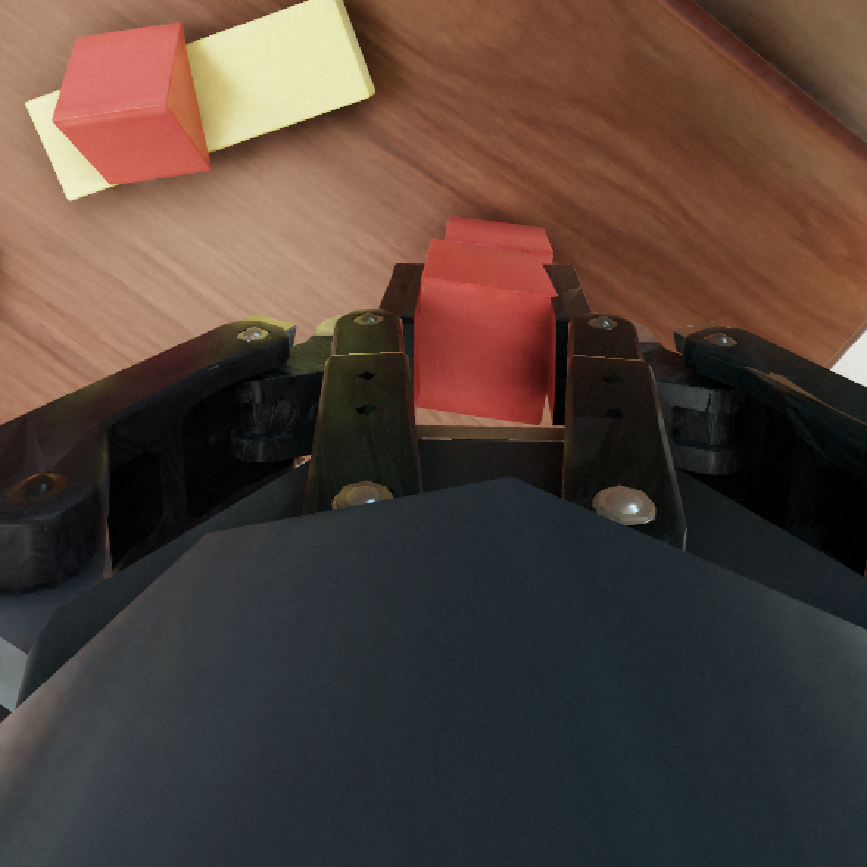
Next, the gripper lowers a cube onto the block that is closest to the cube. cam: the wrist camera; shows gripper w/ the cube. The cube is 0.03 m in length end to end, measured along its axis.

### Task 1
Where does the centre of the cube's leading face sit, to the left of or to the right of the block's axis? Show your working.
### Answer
Leading end at (482,302), block at (491,300)
Gap along the axis ≈ 10.9 mm
Pushed straight on, it lands at (481,288)
Its miss has a component of 9.5 px left
Scale that way ≈ 3.83 px/mm
Offset = 9.5 / 3.83 = 2.5 mm
So: left
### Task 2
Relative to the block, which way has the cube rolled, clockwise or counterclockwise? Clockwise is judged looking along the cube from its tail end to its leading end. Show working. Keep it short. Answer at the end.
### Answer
Across its leading end, its midline runs from (423,293) to (540,311)
Matched to the block, that would run from (422,295) to (541,310)
So it's rolled about 2° clockwise
So: clockwise
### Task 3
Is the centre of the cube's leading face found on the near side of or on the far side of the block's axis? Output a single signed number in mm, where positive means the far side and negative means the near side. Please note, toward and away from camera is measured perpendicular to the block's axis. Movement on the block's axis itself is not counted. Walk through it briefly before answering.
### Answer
Leading end at (482,302), block at (491,300)
Gap along the axis ≈ 10.9 mm
Pushed straight on, it lands at (481,288)
Its miss has a component of 12.0 px to the near side
Scale that way ≈ 3.67 px/mm
Offset = 12.0 / 3.67 = 3.3 mm
So: -3.3
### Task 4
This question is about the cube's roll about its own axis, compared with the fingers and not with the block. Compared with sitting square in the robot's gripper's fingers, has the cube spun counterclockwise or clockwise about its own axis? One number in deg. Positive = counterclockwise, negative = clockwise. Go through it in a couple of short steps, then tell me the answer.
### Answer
Across its leading end, its midline runs from (423,293) to (540,311)
Square in the fingers, that would run from (422,301) to (541,303)
So it's rolled about 8° clockwise
So: -8
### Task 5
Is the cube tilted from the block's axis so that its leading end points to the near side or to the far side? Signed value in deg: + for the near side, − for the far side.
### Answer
1
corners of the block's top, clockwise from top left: (443,238), (554,252), (538,360), (430,347)
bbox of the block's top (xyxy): [430, 238, 554, 360]
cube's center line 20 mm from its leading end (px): (482,334)
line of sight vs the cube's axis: 20°
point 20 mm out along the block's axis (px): (493,328)
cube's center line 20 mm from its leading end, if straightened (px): (482,333)
